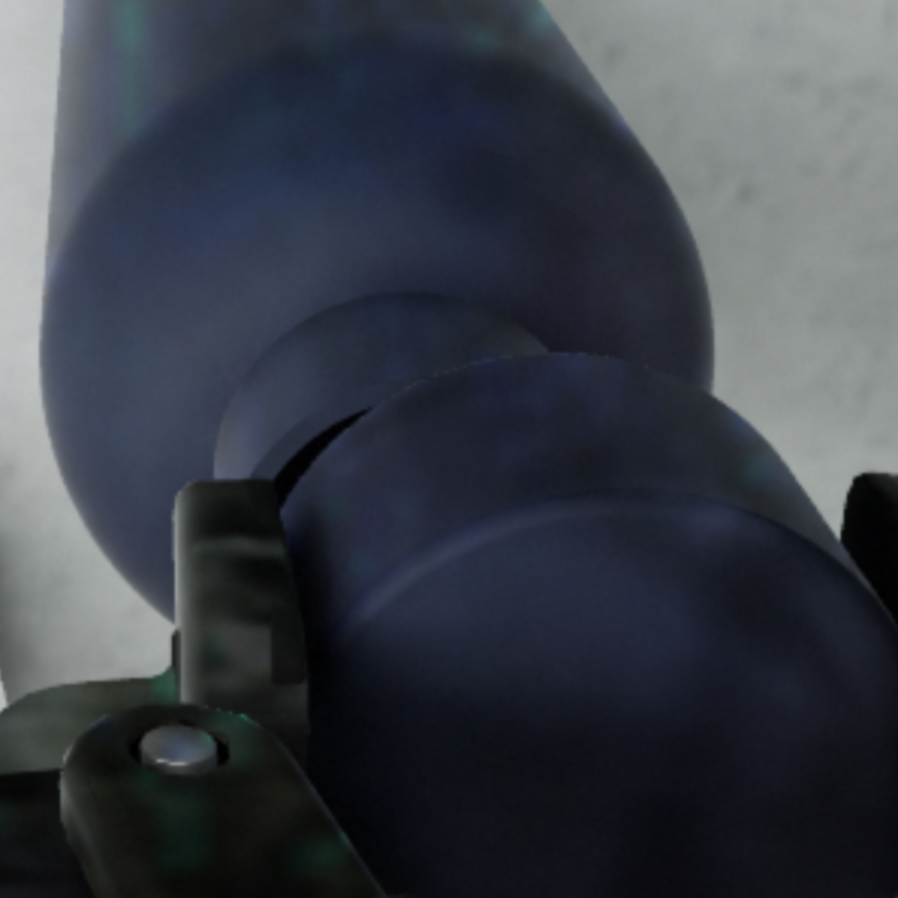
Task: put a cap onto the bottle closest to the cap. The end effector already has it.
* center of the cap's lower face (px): [533, 617]
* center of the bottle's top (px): [426, 563]
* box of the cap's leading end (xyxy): [249, 349, 823, 862]
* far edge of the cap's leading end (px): [603, 852]
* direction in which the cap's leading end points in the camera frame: [0.03, -0.38, 0.92]
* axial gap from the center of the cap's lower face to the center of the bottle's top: 35.0 mm
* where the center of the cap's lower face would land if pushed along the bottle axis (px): [469, 430]
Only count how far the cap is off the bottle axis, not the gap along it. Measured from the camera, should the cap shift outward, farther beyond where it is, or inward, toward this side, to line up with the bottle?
Outward
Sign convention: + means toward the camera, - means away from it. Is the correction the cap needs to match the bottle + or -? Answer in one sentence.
The correction is -.
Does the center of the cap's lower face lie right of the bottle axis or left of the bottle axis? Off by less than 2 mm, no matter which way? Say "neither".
right
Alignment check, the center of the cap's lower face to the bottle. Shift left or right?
left
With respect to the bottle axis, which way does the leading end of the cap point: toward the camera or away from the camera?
away
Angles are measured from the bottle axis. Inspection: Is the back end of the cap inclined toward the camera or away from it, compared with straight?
The back end is inclined 2° toward the camera.
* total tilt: 2°
